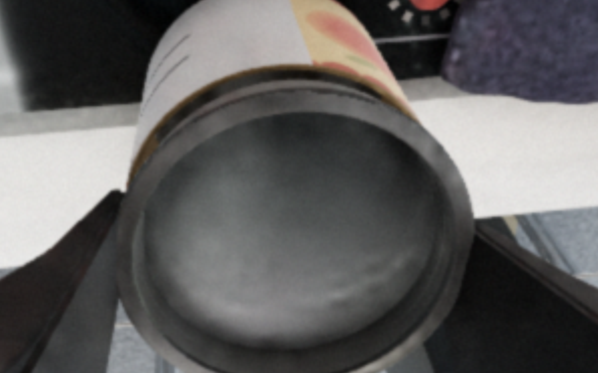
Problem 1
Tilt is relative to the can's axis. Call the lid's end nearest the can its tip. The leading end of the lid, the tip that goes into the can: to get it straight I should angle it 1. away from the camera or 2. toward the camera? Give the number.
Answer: 2
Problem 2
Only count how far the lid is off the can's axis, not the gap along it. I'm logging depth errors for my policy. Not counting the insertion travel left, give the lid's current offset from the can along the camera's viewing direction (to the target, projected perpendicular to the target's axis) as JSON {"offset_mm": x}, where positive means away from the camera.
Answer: {"offset_mm": -0.9}
